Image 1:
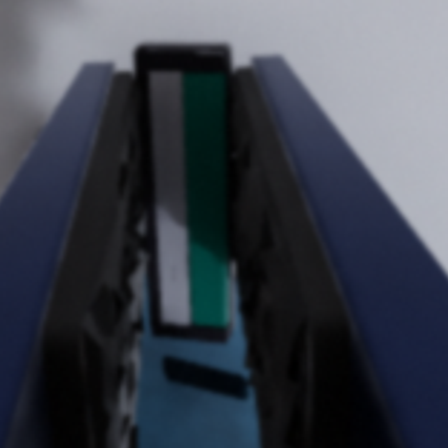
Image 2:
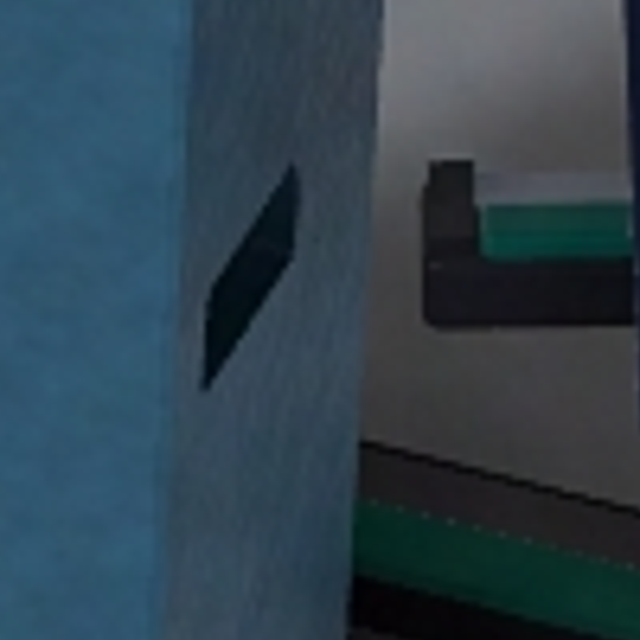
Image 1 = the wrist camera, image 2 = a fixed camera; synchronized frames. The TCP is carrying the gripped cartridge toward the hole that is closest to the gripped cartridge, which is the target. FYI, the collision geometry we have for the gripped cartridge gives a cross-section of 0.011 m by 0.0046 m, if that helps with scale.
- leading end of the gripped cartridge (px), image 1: (191, 332)
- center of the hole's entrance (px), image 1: (205, 377)
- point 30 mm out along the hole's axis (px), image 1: (283, 179)
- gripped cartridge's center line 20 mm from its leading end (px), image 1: (186, 194)
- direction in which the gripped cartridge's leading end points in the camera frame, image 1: [0.04, 0.93, 0.37]
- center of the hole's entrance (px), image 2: (251, 274)
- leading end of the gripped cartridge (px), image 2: (419, 246)
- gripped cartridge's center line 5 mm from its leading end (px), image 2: (530, 244)
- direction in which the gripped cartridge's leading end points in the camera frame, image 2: [-1.00, 0.02, 0.08]
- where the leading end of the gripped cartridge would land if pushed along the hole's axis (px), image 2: (284, 211)
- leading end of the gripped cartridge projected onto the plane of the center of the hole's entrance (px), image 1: (176, 372)
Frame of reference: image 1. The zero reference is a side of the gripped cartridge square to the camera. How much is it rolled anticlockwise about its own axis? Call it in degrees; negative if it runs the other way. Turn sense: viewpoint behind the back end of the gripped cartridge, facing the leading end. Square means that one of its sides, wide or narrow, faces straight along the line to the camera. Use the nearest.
-13.4
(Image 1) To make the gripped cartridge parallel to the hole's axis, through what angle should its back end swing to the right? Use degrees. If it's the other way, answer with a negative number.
18.7
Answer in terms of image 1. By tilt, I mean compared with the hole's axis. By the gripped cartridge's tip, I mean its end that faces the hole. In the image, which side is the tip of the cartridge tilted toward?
Right
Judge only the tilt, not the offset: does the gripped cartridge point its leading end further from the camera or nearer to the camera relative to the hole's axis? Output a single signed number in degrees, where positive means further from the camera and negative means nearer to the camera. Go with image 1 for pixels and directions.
9.2
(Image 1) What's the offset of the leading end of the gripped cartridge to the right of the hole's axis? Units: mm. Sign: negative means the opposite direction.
-3.9
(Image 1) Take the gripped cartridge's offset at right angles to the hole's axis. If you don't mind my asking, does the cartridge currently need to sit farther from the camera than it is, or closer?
farther
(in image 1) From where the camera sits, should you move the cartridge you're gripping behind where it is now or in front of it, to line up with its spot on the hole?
Behind
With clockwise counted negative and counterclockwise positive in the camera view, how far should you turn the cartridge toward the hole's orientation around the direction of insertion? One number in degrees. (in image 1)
+14.5°
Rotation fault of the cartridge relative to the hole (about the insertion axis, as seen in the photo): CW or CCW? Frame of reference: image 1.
CW
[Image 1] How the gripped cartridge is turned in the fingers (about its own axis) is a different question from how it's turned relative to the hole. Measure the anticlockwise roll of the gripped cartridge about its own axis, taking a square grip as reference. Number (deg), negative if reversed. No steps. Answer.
-13.6
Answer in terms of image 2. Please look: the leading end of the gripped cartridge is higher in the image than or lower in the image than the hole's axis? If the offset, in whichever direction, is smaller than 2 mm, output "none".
higher
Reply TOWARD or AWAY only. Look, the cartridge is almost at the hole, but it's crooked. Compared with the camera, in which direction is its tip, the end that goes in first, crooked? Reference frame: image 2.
TOWARD
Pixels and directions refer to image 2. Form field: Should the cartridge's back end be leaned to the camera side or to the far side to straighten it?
The back end should be leaned 14.2° to the camera side.
